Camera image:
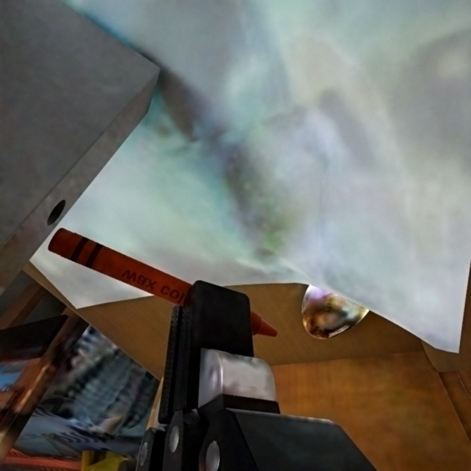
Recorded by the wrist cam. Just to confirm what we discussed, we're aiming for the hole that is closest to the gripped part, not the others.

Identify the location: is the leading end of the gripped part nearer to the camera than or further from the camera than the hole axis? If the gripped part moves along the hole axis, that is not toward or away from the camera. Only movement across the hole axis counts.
nearer

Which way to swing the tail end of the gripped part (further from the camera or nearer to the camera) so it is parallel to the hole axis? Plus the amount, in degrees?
2.5° nearer

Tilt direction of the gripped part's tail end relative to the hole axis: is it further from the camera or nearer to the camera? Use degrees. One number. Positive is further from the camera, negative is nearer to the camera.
+2.5

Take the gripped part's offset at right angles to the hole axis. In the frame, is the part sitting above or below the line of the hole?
Below

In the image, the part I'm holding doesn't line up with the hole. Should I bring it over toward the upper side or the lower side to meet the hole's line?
upper

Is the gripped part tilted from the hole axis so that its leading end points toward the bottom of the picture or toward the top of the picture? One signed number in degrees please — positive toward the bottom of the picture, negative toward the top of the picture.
+2.3

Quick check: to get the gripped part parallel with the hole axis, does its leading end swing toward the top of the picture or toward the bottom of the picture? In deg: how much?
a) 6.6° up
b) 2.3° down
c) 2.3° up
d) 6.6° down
c
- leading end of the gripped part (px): (54, 238)
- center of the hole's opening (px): (56, 212)
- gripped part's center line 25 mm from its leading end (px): (133, 272)
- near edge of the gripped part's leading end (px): (51, 237)
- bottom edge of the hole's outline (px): (48, 225)
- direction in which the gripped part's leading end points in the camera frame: [-0.85, -0.44, -0.29]
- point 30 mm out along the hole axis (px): (141, 255)
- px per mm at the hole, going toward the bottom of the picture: 3.2
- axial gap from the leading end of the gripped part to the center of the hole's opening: 5.3 mm
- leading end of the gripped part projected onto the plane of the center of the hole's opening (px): (36, 230)
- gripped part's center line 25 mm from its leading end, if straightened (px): (131, 275)
